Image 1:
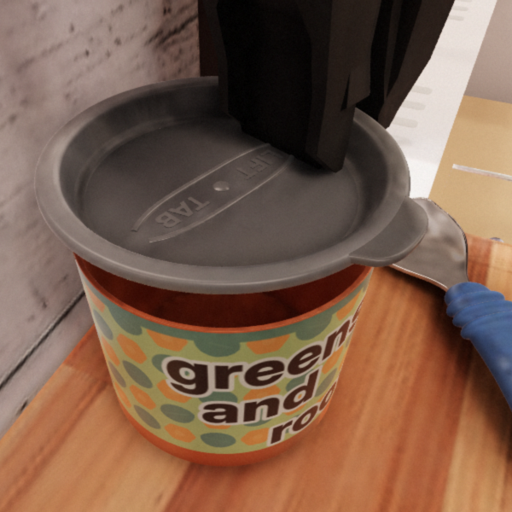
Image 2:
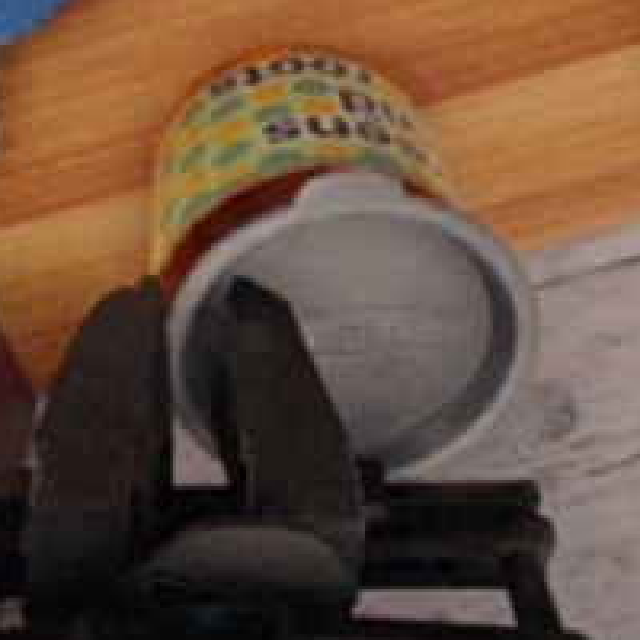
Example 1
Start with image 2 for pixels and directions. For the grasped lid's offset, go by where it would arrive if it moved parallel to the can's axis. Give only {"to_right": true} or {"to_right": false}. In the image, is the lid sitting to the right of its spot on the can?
{"to_right": true}
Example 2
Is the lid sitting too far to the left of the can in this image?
No
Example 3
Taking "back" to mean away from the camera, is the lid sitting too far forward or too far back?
too far forward
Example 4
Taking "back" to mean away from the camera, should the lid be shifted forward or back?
back
